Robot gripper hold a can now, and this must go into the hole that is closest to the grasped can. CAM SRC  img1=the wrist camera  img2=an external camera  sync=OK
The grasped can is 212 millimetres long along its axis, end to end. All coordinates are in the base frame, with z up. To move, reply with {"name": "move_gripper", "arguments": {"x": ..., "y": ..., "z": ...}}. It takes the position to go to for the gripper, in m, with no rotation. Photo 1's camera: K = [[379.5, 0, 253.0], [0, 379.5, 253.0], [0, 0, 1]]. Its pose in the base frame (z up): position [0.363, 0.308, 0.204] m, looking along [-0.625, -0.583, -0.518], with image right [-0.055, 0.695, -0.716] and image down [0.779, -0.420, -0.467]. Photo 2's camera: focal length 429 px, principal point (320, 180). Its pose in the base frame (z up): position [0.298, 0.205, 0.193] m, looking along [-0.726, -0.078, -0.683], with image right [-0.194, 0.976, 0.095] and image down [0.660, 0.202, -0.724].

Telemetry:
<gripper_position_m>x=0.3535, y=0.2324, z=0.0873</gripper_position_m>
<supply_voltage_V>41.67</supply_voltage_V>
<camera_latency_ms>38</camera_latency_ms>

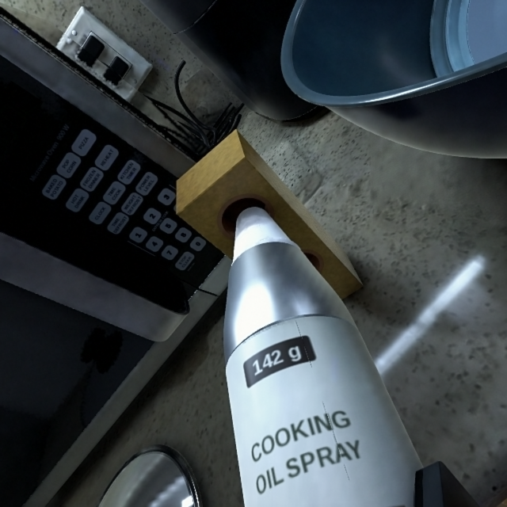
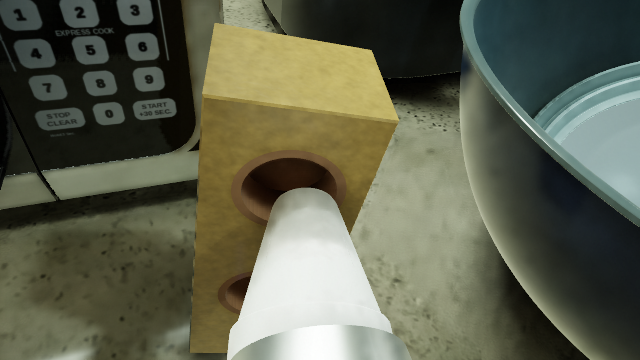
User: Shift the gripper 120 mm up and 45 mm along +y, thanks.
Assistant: {"name": "move_gripper", "arguments": {"x": 0.3535, "y": 0.2774, "z": 0.2073}}
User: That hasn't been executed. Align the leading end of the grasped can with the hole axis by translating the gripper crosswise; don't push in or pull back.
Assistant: {"name": "move_gripper", "arguments": {"x": 0.3547, "y": 0.2286, "z": 0.0876}}
